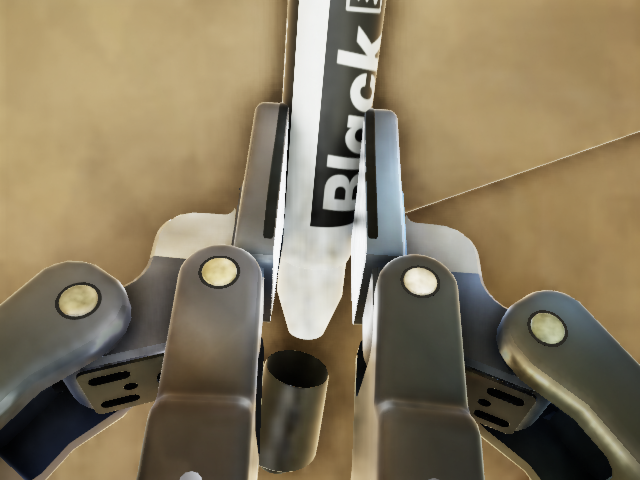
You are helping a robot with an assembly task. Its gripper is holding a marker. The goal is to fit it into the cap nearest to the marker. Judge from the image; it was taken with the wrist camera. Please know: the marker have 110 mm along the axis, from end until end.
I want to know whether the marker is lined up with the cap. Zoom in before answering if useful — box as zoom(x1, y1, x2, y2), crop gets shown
zoom(140, 110, 450, 420)
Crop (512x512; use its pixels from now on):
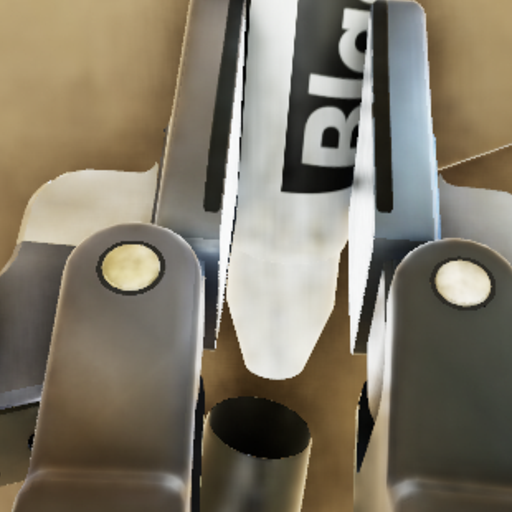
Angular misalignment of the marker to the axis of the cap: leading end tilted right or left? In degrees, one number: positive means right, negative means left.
7
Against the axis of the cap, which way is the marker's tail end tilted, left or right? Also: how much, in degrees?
7 deg left
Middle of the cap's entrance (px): (259, 427)
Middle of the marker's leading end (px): (274, 363)
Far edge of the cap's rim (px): (266, 400)
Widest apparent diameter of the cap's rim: 103 px
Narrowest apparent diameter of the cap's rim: 59 px
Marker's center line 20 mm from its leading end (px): (286, 230)
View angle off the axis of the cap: 56 deg
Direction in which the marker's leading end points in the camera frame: [-0.09, 0.92, 0.38]
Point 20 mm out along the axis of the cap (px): (289, 304)
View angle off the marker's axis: 59 deg
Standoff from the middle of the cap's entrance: 10.9 mm
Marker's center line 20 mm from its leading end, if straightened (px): (306, 232)
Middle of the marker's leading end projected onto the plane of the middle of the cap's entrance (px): (258, 429)
